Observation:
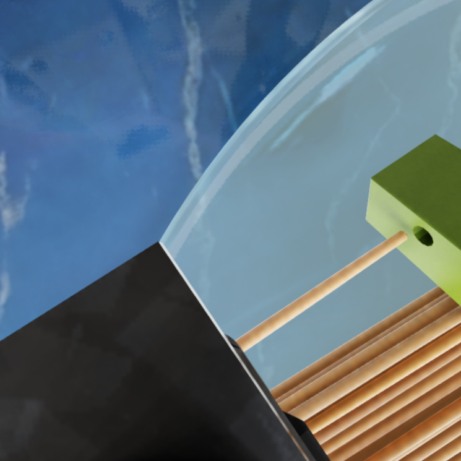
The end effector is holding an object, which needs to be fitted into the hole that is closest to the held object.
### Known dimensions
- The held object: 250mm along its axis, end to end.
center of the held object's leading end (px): [404, 234]
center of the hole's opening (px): [422, 236]
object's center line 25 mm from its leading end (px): [361, 263]
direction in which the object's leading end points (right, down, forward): [0.83, -0.55, 0.05]
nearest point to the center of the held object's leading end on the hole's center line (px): [416, 240]
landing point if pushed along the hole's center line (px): [410, 230]
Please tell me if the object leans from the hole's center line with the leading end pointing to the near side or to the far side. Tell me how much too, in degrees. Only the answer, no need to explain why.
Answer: 0 degrees
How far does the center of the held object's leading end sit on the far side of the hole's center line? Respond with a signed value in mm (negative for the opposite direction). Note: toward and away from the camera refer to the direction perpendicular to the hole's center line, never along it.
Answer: 5.1
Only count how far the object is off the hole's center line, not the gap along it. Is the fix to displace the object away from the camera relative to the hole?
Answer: No
